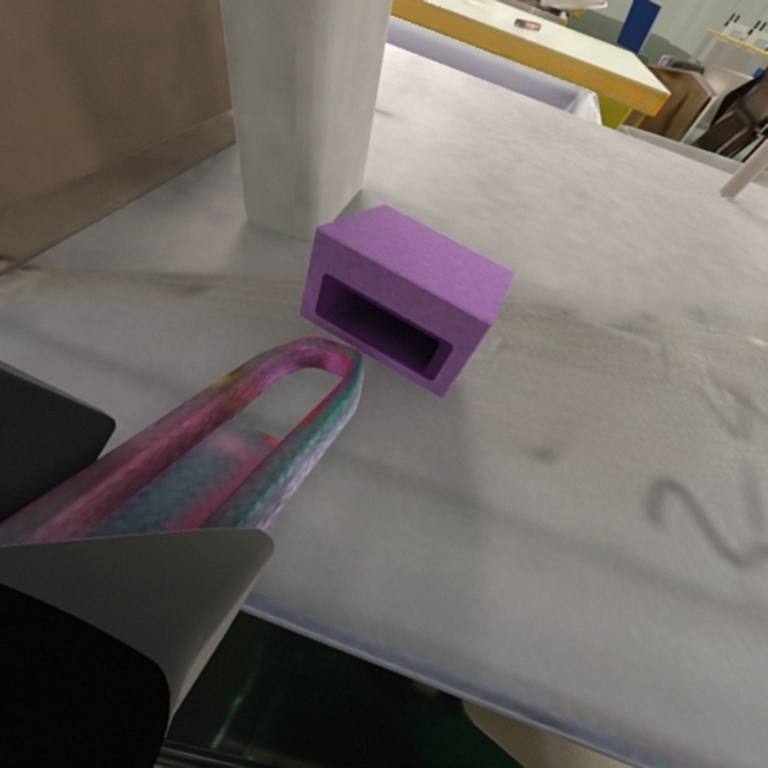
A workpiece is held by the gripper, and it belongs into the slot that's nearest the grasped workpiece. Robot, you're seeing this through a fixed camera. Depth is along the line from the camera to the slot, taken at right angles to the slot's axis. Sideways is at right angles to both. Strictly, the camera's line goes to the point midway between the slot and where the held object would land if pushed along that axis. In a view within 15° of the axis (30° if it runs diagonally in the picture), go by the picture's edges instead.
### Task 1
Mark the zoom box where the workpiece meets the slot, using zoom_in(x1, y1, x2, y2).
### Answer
zoom_in(20, 120, 490, 590)
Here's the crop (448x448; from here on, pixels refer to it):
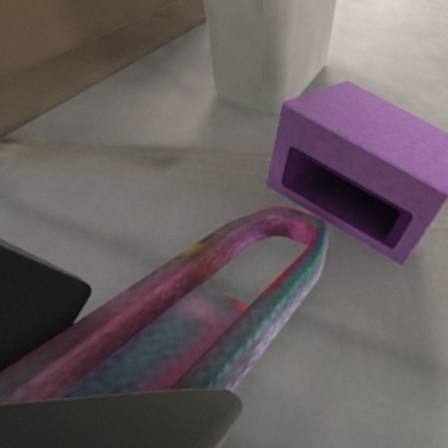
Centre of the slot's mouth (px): [342, 198]
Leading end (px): [303, 221]
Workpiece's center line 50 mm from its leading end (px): [143, 367]
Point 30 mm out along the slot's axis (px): [273, 266]
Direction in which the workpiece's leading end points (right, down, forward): [0.41, -0.53, 0.75]
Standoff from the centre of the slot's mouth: 1 mm
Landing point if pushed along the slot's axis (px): [305, 220]
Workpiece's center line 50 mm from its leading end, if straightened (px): [143, 367]

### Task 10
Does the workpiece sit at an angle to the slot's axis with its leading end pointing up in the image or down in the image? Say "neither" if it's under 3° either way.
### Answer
neither

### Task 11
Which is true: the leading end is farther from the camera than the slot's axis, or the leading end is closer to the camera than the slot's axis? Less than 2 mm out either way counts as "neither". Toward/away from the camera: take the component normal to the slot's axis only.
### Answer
Farther

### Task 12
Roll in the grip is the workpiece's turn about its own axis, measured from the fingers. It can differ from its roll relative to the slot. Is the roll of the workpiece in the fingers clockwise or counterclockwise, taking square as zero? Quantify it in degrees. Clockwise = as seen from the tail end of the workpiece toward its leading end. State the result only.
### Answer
Counterclockwise, 13°

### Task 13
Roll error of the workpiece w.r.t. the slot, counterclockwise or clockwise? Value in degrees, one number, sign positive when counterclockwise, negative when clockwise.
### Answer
15

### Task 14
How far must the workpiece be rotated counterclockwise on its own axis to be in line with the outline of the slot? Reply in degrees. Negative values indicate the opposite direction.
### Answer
-15
